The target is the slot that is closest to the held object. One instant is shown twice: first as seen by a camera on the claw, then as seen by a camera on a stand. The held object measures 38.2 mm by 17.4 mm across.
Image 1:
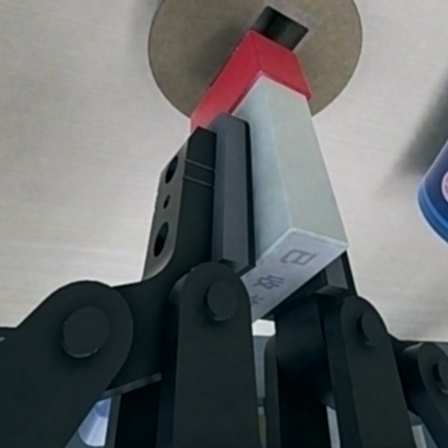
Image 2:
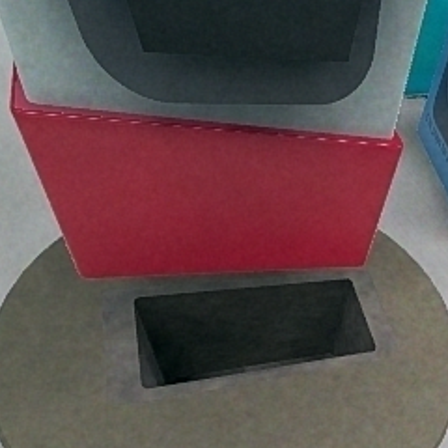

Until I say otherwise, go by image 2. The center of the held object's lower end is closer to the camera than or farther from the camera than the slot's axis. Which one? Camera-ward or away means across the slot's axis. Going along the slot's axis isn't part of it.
farther
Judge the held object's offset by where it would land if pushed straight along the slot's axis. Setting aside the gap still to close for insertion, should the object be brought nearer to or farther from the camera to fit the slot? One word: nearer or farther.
nearer
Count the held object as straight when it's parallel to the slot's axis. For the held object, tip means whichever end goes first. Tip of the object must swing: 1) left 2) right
2
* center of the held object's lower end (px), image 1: (241, 87)
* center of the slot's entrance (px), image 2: (262, 325)
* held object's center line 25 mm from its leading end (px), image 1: (248, 140)
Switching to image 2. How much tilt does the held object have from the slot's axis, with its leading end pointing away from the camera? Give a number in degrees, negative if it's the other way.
-1
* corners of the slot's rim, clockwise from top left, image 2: (133, 297), (350, 278), (377, 350), (141, 389)
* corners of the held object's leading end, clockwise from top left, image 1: (250, 28), (297, 54), (233, 135), (189, 117)
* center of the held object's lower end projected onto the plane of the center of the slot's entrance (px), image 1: (237, 58)
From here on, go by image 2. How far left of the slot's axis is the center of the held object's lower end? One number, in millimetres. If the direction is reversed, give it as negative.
4
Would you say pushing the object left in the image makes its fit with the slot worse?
Yes
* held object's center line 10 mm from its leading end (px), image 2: (232, 173)
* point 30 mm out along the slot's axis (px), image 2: (261, 188)
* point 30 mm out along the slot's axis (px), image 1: (267, 114)
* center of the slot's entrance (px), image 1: (257, 59)
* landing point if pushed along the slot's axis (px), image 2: (237, 299)
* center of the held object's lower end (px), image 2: (232, 229)
